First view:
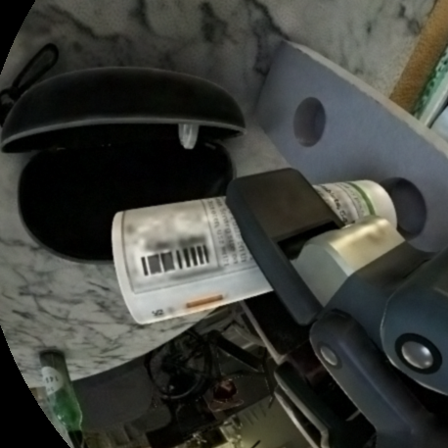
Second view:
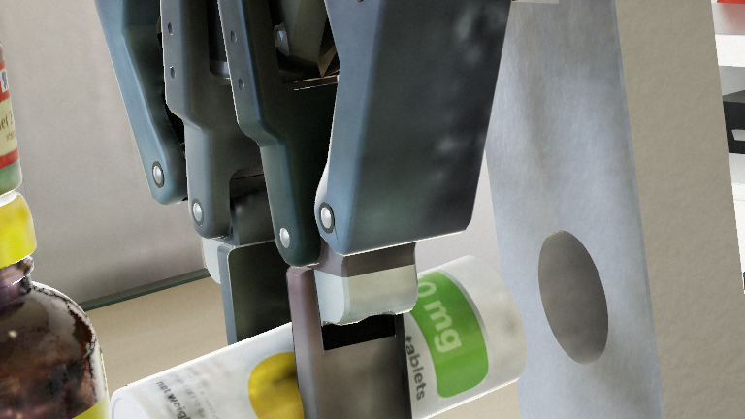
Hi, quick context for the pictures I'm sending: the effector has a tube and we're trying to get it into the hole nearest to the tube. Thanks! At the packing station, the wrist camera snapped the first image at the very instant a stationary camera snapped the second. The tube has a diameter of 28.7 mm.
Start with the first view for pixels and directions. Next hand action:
Tilt the tube's back end 2° toward the bottom of the picture and 7° to the near side, pivoting on its leading end. Shift the tube 0.5 mm toward the bottom of the picture. Then push it straight in.
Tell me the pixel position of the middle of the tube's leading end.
(368, 217)
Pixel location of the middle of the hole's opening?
(396, 210)
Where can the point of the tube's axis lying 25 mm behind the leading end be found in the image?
(312, 230)
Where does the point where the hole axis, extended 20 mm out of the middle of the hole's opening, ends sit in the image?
(368, 219)
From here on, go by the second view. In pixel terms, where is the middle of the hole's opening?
(572, 297)
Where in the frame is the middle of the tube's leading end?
(488, 319)
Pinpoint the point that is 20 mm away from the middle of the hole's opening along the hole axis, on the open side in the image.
(490, 318)
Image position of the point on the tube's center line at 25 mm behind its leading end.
(388, 359)
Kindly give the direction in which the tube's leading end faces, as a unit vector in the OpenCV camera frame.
[0.85, -0.31, 0.44]
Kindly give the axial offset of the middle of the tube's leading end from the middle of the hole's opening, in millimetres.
20.3 mm
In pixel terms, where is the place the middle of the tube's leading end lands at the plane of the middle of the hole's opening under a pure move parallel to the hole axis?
(571, 298)
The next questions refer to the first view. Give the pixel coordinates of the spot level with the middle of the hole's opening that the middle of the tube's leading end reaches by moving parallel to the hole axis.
(396, 209)
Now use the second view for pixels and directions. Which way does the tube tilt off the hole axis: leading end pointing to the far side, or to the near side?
Far side
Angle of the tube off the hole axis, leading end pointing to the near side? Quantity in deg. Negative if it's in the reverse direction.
-3
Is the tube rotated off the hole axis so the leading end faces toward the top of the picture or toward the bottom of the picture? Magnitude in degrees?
Up, 7°
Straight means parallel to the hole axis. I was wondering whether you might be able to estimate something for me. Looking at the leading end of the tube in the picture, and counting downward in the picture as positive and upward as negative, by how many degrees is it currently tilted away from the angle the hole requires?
-7°
